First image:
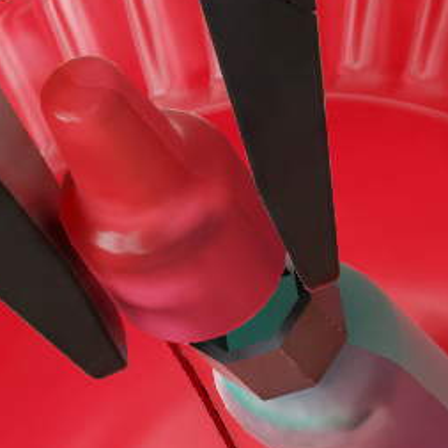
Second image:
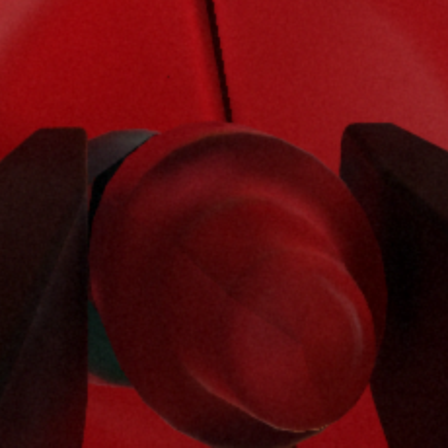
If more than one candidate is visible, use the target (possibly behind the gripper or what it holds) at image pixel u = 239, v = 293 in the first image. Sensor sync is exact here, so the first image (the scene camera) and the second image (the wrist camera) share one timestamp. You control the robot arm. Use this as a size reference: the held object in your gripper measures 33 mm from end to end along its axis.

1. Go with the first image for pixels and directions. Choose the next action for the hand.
Tilt the held object's tail end 13° down in the image, pivoting on its leading end. Move the held object 2.7 mm right and 1.7 mm down in the image. Then slide it straight on.
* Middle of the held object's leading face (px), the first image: (200, 265)
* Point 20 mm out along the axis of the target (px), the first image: (172, 228)
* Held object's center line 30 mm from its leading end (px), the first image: (100, 102)
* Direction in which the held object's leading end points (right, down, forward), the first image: [0.31, 0.57, 0.76]
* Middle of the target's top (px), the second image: (179, 231)
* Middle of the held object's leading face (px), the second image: (214, 257)
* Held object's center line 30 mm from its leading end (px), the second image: (270, 330)
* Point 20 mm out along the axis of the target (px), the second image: (225, 204)
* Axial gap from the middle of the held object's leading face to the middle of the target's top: 5.2 mm
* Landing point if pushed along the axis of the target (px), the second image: (203, 262)
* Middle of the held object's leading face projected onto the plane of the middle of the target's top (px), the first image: (217, 281)
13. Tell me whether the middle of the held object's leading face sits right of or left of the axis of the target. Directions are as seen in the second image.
Right
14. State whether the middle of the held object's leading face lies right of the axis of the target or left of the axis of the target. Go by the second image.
Right
